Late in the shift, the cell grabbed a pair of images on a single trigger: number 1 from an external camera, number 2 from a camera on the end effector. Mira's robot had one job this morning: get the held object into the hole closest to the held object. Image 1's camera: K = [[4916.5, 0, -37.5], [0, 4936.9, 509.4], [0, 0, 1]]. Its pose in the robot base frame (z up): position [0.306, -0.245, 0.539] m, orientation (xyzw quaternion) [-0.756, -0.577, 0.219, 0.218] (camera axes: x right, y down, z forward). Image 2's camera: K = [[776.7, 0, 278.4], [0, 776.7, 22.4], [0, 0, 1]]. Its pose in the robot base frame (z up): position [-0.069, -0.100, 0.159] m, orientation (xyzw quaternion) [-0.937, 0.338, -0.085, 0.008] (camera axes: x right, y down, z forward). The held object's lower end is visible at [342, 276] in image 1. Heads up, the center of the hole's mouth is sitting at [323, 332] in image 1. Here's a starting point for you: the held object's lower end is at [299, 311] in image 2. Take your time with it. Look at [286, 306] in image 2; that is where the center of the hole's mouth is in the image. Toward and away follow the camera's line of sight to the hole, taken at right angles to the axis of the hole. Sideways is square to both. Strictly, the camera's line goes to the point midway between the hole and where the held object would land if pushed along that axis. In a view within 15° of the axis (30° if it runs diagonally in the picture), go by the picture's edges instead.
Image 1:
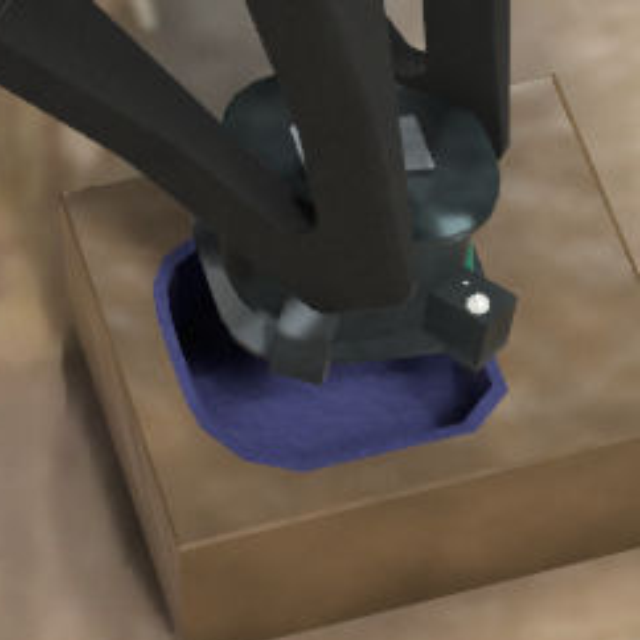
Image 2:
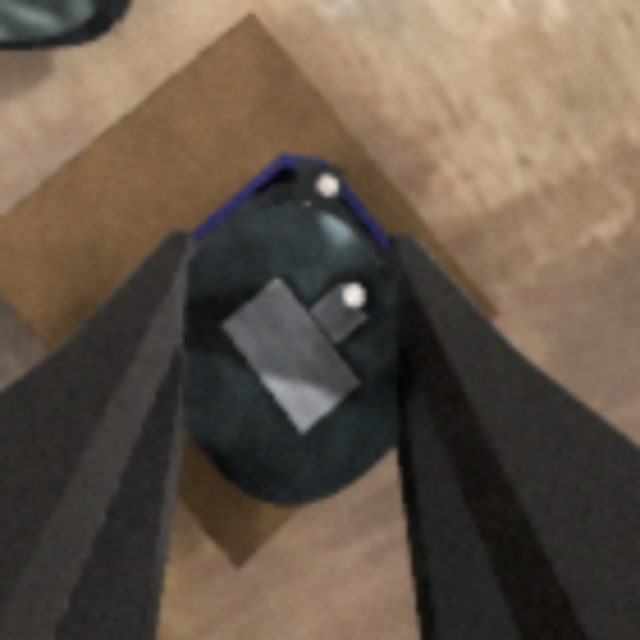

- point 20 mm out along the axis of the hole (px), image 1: [320, 237]
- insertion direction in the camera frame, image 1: [0.08, 0.58, 0.81]
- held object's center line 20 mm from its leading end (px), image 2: [300, 342]
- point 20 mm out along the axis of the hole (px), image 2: [309, 345]
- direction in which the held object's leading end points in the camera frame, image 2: [0.02, 0.17, 0.99]
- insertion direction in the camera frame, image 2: [-0.15, 0.07, 0.99]
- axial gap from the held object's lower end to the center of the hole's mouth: 13 mm
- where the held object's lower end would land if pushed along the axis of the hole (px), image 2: [285, 288]
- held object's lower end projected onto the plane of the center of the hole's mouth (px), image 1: [343, 338]
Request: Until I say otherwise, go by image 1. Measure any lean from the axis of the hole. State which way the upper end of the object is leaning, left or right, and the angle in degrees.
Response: Right, 9 degrees
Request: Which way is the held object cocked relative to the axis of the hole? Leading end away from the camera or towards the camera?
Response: towards
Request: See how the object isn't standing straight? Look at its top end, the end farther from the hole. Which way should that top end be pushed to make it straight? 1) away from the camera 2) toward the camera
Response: 2
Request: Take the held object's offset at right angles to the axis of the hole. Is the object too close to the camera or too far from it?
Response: Too close
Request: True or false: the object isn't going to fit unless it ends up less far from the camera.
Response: False
